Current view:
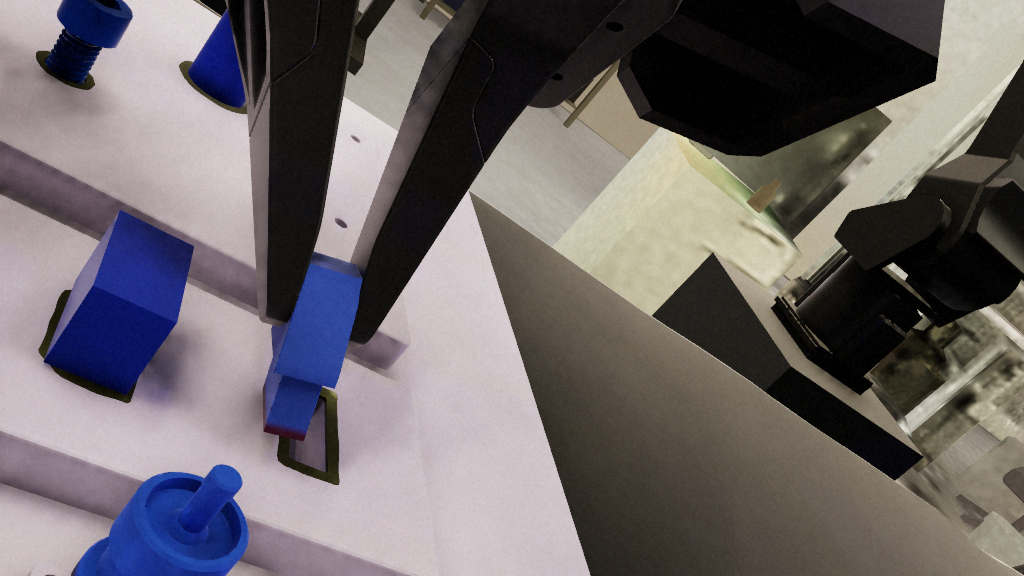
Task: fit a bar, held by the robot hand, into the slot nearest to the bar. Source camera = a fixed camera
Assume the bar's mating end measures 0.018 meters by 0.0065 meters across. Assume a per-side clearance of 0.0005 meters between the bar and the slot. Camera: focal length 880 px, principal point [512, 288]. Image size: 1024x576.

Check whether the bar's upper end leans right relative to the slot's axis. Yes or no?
no

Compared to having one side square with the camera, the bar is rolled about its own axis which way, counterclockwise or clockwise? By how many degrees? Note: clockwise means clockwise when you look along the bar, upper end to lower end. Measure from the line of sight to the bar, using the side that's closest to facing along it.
counterclockwise, 9°

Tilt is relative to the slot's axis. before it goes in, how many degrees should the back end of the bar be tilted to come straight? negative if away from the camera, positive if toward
+12°

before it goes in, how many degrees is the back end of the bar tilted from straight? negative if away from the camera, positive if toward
-12°

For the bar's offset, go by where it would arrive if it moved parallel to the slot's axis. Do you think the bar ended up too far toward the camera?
Yes

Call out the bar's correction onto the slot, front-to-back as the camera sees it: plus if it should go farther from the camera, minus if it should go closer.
+7.5 mm

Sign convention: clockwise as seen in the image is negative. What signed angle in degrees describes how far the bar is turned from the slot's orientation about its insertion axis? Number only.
-5

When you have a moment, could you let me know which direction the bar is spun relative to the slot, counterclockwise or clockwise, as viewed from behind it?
Clockwise
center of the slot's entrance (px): [309, 426]
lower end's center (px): [281, 413]
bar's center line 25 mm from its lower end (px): [332, 271]
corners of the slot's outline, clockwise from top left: [290, 381], [327, 397], [328, 474], [288, 458]
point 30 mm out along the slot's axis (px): [410, 303]
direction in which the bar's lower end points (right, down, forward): [-0.36, 0.92, 0.16]
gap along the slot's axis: 3.9 mm
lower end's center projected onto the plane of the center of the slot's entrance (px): [269, 429]
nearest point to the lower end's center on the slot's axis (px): [321, 411]
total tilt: 22°
